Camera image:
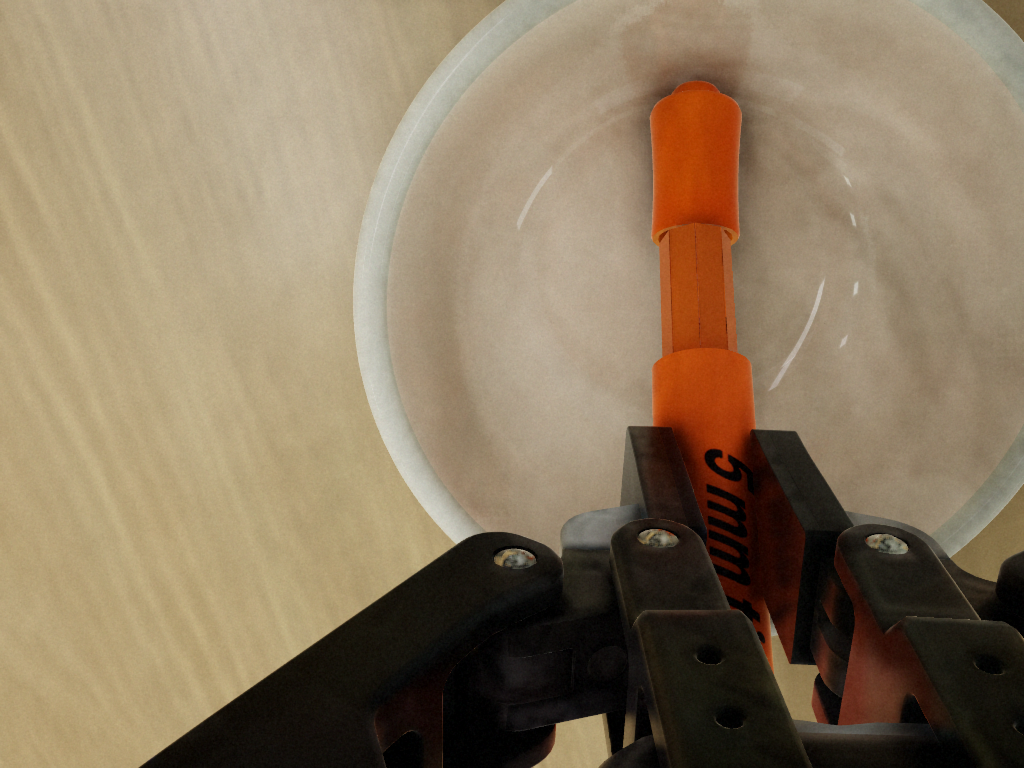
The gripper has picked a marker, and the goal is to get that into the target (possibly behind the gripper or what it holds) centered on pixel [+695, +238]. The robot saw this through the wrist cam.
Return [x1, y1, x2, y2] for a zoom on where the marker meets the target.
[410, 80, 810, 480]
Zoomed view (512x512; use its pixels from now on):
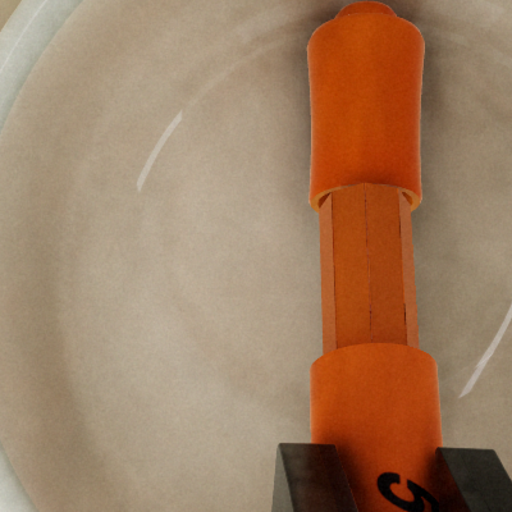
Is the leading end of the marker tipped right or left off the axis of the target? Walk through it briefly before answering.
Leading end at (364, 207)
30 mm back along its center line: (372, 389)
If it were straight, that would be at (363, 403)
The difference has a component of 9.3 px right
At about 7.12 px/mm, that's 9.3 / 7.12 = 1.3 mm
Its back end leans asin(1.3 / 30) = 2° that way, so its leading end points left
Final answer: Left
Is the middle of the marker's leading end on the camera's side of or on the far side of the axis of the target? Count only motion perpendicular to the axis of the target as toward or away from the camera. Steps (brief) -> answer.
Leading end at (364, 207), target at (365, 203)
Gap along the axis ≈ 4.4 mm
Pushed straight in, it lands at (364, 179)
Its miss has a component of 23.2 px towards the camera
Scale that way ≈ 2.32 px/mm
Offset = 23.2 / 2.32 = 10.0 mm
Final answer: Camera's side
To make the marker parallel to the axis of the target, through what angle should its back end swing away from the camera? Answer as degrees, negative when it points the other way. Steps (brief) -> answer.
If it were straight, the marker would be seen about 70° from end-on
It's seen about 58° from end-on
Its back end leans 70 - 58 = 12° towards the camera, so its leading end points away from the camera
Final answer: 12
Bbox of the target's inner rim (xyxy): [318, 186, 412, 219]
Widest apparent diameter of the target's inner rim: 95 px
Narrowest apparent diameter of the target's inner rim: 33 px
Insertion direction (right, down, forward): [0.04, -0.98, 0.20]
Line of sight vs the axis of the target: 70°
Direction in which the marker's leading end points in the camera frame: [0.04, -0.91, 0.41]
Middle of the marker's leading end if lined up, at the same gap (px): (364, 229)
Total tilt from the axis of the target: 12°
